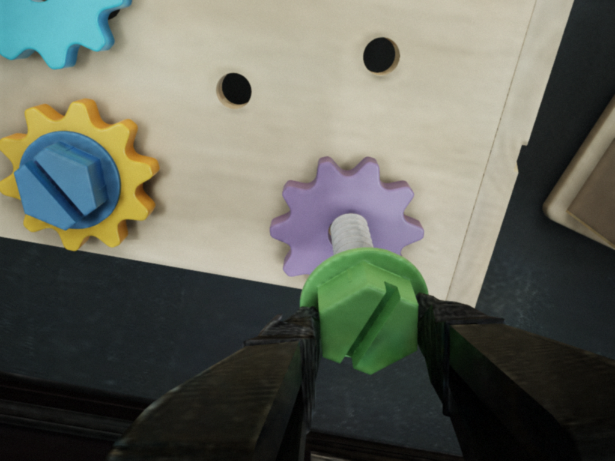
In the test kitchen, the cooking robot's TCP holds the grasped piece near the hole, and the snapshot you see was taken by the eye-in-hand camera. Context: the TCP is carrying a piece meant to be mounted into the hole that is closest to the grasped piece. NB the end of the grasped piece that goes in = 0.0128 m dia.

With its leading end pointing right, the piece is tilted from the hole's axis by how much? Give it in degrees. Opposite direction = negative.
-1
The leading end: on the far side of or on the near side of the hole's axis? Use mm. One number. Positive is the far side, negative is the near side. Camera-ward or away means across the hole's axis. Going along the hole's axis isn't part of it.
-4.2
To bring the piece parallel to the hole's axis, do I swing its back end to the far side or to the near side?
Near side
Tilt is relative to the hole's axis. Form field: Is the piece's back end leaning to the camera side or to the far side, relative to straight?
The back end leans 7° to the far side.
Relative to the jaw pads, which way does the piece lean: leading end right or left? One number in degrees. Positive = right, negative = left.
-2
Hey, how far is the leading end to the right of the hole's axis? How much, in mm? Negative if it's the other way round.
1.7
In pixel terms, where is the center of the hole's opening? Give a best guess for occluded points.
(346, 233)
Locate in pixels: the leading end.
(350, 226)
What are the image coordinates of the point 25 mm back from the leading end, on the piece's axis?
(358, 262)
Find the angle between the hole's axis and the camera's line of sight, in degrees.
21°
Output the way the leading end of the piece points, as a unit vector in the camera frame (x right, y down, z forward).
[-0.02, -0.45, 0.89]
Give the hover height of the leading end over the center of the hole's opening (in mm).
4.1 mm
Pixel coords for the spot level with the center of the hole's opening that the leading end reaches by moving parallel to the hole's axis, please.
(350, 222)
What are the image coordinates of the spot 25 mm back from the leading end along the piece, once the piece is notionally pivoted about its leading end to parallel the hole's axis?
(355, 254)
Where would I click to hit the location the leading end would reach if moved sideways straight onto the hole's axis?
(347, 238)
